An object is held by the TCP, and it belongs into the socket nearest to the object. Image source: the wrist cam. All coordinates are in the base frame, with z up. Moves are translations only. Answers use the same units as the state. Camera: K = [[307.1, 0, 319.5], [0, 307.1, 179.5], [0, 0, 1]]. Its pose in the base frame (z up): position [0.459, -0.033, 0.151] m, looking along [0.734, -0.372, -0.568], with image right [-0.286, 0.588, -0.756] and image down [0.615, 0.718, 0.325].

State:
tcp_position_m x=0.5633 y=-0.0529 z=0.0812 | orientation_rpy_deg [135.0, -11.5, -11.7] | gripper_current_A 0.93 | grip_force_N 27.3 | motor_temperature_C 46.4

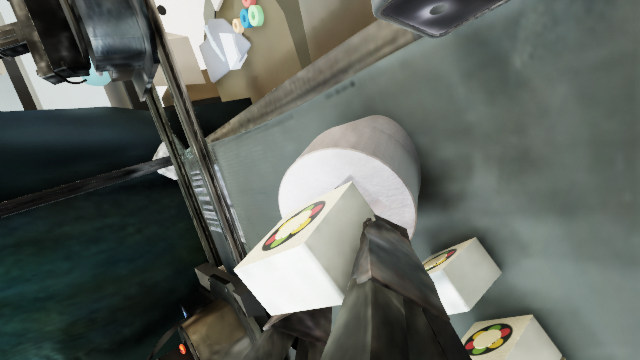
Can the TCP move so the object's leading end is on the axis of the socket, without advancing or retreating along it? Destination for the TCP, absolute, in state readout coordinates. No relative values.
x=0.5827 y=-0.0459 z=0.0831
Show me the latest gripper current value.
0.93 A
